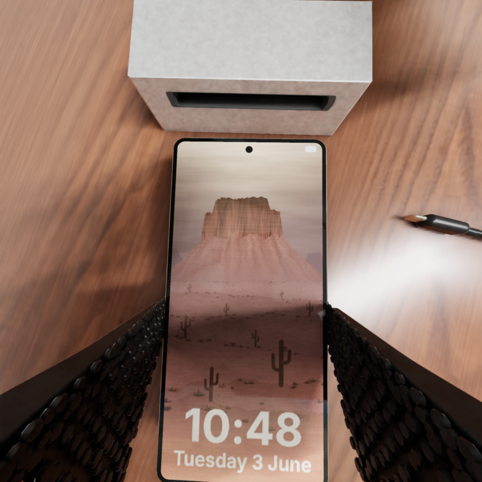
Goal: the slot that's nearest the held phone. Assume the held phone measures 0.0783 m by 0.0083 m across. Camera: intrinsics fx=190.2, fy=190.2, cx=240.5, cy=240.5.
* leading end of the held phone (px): [249, 141]
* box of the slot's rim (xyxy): [171, 92, 330, 110]
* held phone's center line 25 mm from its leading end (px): [248, 188]

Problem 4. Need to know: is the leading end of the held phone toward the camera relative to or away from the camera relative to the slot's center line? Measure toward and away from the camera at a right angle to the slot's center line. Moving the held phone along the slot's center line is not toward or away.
away

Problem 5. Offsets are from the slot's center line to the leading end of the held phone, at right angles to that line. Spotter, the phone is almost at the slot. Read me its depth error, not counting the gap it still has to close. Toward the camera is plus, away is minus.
-2.3 mm
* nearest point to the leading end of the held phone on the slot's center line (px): [249, 139]

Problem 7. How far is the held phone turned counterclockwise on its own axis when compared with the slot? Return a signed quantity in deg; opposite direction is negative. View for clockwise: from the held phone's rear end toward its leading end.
0
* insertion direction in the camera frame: [0.04, -1.00, 0.07]

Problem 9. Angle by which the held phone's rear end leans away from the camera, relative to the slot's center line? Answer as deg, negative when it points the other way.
0
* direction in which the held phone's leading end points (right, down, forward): [0.03, -1.00, 0.07]
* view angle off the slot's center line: 50°

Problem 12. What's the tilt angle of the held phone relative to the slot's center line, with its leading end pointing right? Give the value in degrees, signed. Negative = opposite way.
-1
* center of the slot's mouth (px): [250, 101]
